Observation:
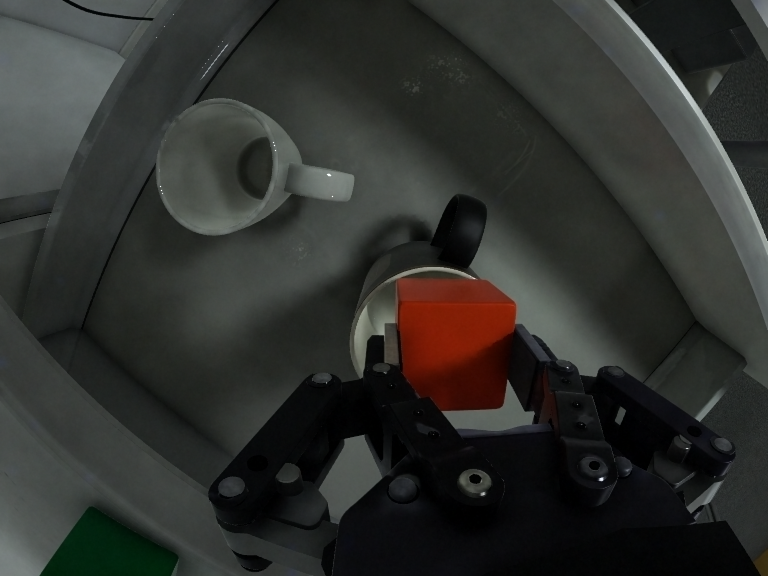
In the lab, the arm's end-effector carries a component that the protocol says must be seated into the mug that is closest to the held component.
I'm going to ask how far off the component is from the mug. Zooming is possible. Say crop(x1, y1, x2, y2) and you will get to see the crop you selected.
crop(320, 150, 650, 480)
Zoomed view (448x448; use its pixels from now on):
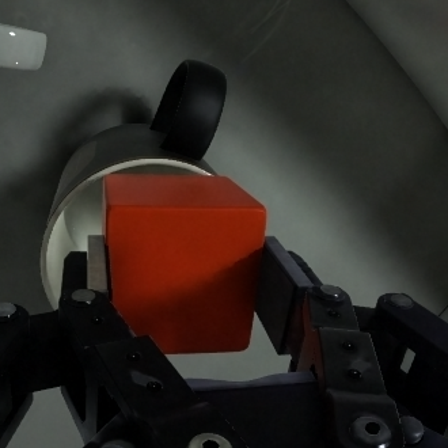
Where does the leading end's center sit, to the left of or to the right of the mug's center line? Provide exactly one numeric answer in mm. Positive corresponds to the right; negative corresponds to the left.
8.4
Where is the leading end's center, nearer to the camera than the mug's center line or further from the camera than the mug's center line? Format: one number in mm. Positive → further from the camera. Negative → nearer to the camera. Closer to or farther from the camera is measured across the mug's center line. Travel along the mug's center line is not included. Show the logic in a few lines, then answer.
Leading end at [163, 236], mug at [150, 266]
Gap along the axis ≈ 3.2 mm
Pushed straight in, it lands at [162, 233]
Its miss has a component of 28.2 px nearer to the camera
Scale that way ≈ 2.25 px/mm
Offset = 28.2 / 2.25 = 12.5 mm
=> -12.5
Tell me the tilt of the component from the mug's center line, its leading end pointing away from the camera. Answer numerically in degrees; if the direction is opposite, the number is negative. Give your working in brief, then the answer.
If it were straight, the component would be seen about 23° from end-on
It's seen about 20° from end-on
Its tail end leans 23 - 20 = 3° nearer to the camera, so its leading end points further from the camera
=> 3
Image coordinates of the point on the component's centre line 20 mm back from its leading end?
[170, 253]
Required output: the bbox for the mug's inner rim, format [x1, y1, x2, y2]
[46, 165, 250, 351]
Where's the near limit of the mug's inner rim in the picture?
[120, 169]
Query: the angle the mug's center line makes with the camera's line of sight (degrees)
26
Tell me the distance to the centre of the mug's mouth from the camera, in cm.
21.3 cm
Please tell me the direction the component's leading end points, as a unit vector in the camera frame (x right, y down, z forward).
[0.00, -0.22, 0.98]
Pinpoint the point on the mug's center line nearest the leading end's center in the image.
[150, 269]
